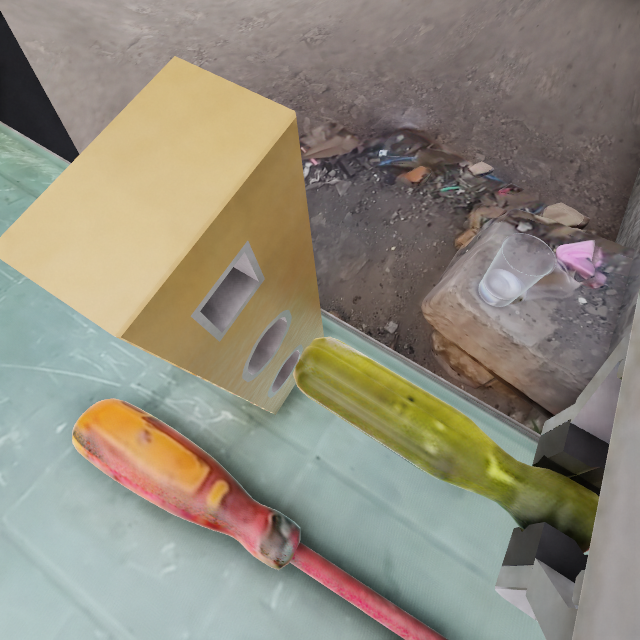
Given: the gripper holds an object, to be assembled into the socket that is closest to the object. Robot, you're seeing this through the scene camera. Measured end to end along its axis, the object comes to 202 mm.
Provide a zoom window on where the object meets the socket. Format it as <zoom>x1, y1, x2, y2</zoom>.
<zoom>170, 190, 480, 500</zoom>
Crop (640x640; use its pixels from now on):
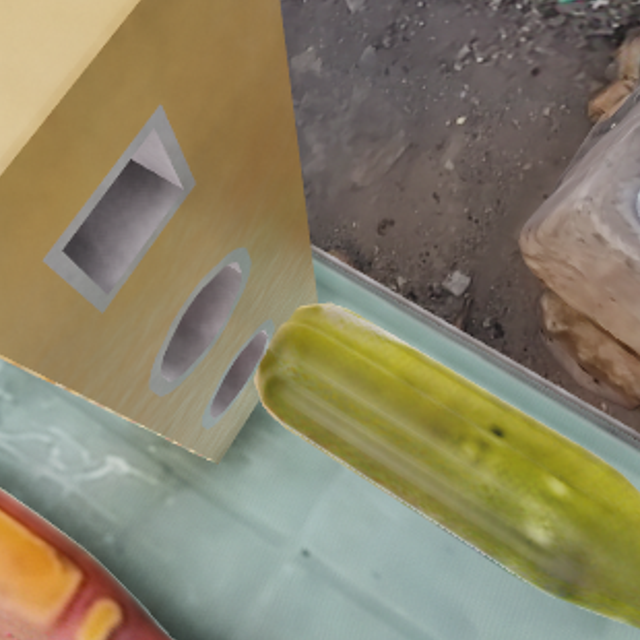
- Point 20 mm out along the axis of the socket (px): (309, 388)

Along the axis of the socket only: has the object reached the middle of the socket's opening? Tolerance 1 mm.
No
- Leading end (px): (280, 346)
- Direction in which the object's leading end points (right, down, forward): [-0.84, -0.48, 0.25]

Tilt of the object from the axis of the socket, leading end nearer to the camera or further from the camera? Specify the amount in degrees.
Further, 3°

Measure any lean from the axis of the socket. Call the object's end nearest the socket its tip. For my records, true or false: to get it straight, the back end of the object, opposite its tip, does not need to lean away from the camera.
False
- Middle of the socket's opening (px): (203, 322)

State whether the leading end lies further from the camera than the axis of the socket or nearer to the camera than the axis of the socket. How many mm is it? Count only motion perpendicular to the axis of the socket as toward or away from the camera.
Nearer, 9.2 mm

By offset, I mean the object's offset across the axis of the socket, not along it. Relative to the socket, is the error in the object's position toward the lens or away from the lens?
Toward the lens
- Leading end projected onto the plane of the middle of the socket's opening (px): (198, 296)
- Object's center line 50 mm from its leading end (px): (603, 542)
